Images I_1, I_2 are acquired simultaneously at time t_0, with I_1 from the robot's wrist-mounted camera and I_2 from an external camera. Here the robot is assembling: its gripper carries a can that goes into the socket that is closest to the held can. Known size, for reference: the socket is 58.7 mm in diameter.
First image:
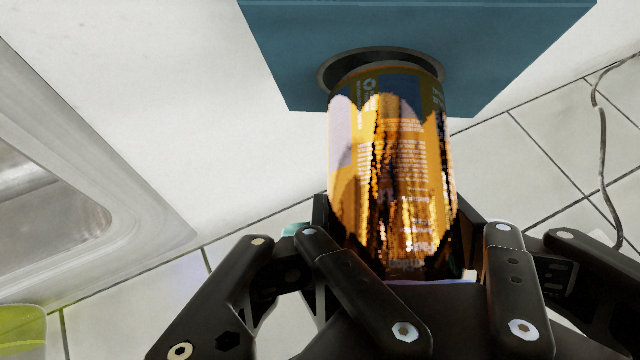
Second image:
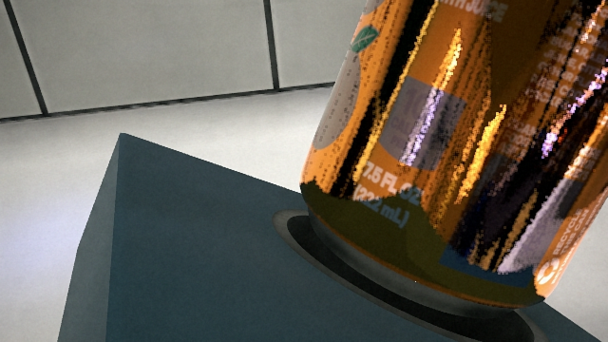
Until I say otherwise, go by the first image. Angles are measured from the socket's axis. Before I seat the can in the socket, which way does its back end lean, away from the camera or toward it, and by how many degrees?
Toward the camera, by 7.5 degrees.
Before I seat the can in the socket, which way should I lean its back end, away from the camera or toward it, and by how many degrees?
Away from the camera, by 7.5 degrees.
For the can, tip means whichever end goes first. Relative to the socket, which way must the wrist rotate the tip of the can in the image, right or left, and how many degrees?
Right, 5.4 degrees
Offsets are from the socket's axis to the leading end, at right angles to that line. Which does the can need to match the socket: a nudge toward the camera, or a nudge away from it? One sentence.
It needs a nudge away from the camera.
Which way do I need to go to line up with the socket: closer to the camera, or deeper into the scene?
Deeper into the scene.
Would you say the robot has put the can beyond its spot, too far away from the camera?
No
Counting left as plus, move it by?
2.4 mm
